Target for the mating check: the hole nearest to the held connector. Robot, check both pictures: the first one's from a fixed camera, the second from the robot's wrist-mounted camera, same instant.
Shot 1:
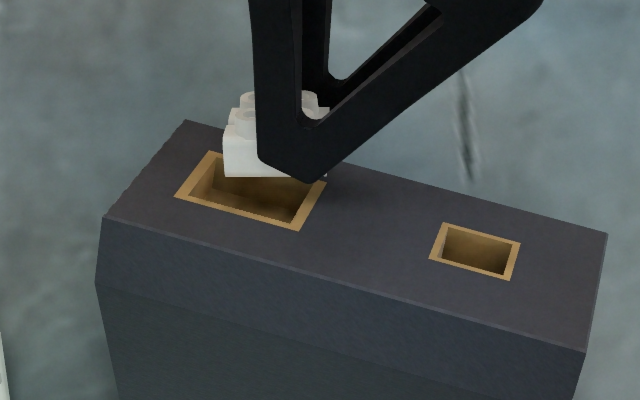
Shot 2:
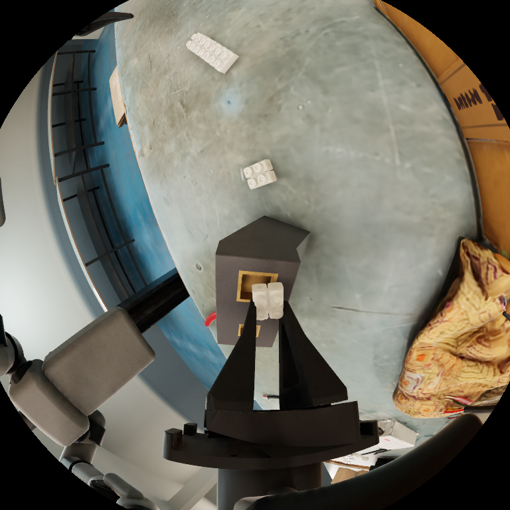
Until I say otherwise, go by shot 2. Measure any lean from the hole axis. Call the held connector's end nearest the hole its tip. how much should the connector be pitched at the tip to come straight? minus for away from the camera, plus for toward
+12°
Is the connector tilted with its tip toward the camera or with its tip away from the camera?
It's tilted 12° with its tip away from the camera.
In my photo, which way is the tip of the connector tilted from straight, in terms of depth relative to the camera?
Away from the camera
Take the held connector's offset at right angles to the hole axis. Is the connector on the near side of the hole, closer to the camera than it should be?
No
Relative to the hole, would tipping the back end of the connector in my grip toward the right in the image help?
No
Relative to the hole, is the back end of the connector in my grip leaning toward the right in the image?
Yes
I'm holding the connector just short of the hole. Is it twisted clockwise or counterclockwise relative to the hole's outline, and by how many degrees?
Counterclockwise, 10 degrees.
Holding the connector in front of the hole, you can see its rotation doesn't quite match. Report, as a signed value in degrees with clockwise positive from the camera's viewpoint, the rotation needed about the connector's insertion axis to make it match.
+10 degrees
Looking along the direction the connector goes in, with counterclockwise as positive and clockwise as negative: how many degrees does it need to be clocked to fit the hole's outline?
-10°
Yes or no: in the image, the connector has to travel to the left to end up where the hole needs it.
Yes
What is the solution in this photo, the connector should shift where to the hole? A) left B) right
A
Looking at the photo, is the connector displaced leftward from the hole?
No
